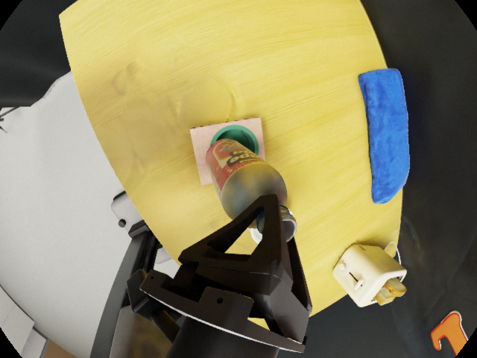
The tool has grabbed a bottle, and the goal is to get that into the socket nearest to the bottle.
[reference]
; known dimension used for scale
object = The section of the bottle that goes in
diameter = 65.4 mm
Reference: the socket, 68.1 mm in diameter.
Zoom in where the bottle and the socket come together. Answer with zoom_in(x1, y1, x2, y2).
zoom_in(180, 100, 290, 210)
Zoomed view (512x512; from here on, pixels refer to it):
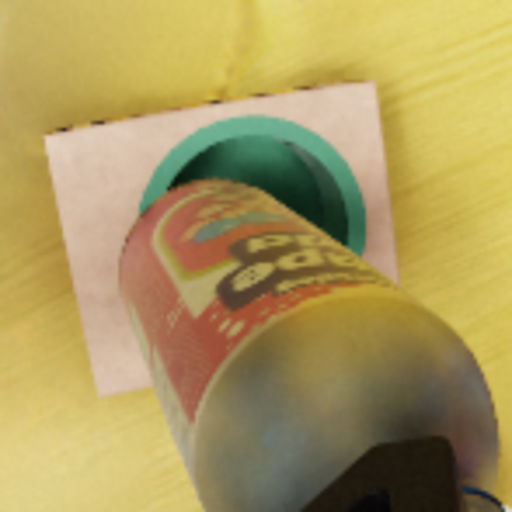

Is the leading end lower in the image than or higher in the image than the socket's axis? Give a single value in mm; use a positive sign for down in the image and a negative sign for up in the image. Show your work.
Leading end at (212, 271), socket at (254, 231)
Gap along the axis ≈ 5.5 mm
Pushed straight in, it lands at (210, 268)
Its miss has a component of 34.4 px down in the image
Scale that way ≈ 2.8 px/mm
Offset = 34.4 / 2.8 = 12.3 mm
Final answer: 12.3

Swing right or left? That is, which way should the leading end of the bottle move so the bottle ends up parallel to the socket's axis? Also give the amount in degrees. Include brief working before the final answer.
Leading end at (212, 271)
50 mm back along its center line: (248, 316)
If it were straight, that would be at (236, 304)
The difference has a component of 11.7 px right
At about 3.4 px/mm, that's 11.7 / 3.4 = 3.4 mm
Its back end leans asin(3.4 / 50) = 4° that way, so its leading end points left
Final answer: right, 4°

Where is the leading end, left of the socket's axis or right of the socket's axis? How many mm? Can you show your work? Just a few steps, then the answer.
Leading end at (212, 271), socket at (254, 231)
Gap along the axis ≈ 5.5 mm
Pushed straight in, it lands at (210, 268)
Its miss has a component of 44.2 px left
Scale that way ≈ 2.84 px/mm
Offset = 44.2 / 2.84 = 15.6 mm
Final answer: left, 15.6 mm

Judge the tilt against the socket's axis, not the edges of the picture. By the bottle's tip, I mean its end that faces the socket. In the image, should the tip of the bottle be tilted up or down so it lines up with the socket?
down

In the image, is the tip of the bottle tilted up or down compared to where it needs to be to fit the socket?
up
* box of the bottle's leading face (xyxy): [118, 178, 303, 358]
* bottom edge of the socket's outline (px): (254, 325)
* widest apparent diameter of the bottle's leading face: 189 px
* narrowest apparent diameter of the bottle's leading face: 176 px
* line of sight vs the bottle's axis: 20°
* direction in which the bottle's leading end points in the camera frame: [-0.27, -0.37, 0.89]
